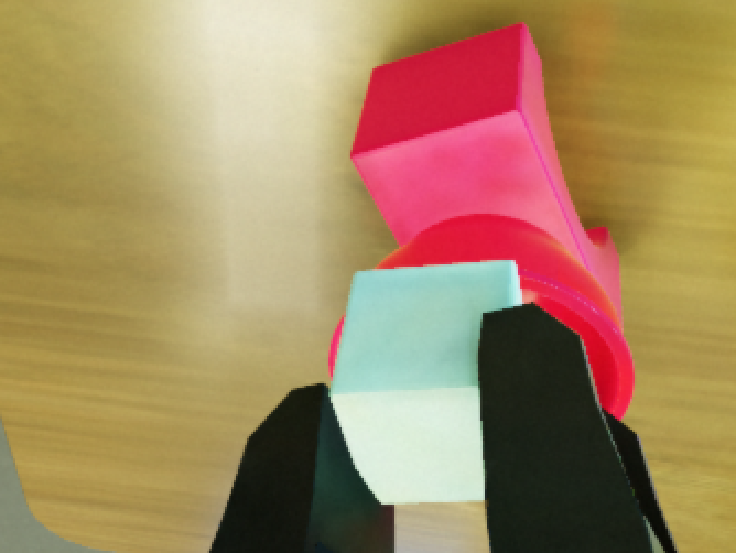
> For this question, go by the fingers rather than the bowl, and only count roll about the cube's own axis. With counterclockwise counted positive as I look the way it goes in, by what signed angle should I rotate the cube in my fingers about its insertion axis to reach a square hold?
12°
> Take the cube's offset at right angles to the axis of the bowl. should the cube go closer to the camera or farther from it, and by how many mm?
farther from the camera, 13.5 mm
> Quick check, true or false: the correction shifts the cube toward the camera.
False
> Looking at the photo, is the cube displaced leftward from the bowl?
Yes
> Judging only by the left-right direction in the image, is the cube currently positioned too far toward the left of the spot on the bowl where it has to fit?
Yes
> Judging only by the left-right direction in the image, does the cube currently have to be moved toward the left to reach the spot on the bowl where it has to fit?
No
